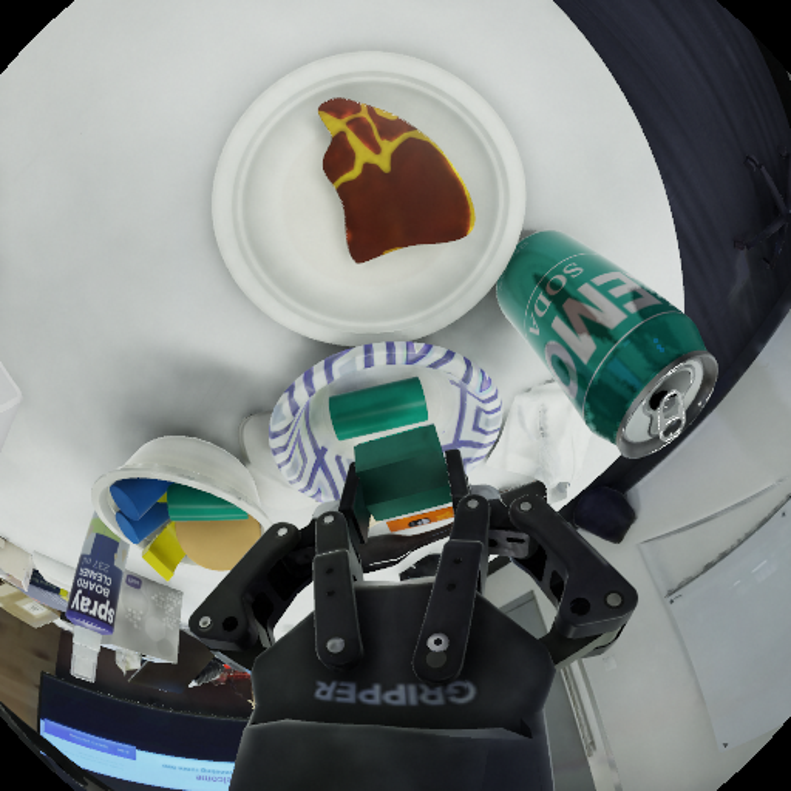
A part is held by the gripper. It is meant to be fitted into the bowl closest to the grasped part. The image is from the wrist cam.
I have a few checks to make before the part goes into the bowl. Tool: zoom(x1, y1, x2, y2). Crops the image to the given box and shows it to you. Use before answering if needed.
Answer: zoom(190, 140, 640, 590)
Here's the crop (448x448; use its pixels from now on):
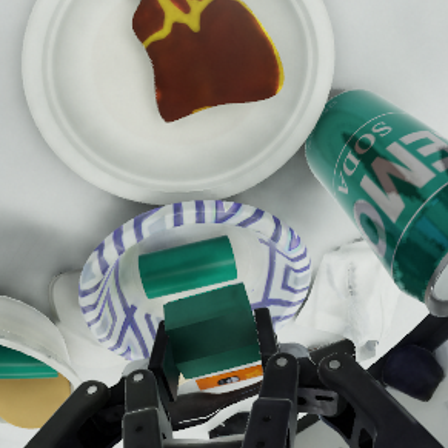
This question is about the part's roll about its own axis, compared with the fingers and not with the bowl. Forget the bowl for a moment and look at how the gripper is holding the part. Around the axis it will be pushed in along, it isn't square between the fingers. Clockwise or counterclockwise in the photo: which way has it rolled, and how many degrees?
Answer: counterclockwise, 4 degrees
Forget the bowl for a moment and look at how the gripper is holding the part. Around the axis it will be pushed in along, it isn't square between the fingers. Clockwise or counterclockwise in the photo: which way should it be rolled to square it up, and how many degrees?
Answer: clockwise, 4 degrees
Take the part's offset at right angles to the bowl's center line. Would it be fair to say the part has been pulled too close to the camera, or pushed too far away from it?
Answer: pulled
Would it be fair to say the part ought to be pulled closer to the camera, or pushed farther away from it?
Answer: pushed
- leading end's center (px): (209, 301)
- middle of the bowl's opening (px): (200, 305)
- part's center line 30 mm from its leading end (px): (218, 347)
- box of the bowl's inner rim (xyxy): [98, 223, 296, 359]
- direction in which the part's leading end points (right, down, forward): [-0.14, -0.64, 0.75]
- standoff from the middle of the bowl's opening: 22.3 mm
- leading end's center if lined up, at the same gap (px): (205, 333)
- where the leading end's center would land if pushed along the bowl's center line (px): (202, 272)
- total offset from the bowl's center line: 29.0 mm
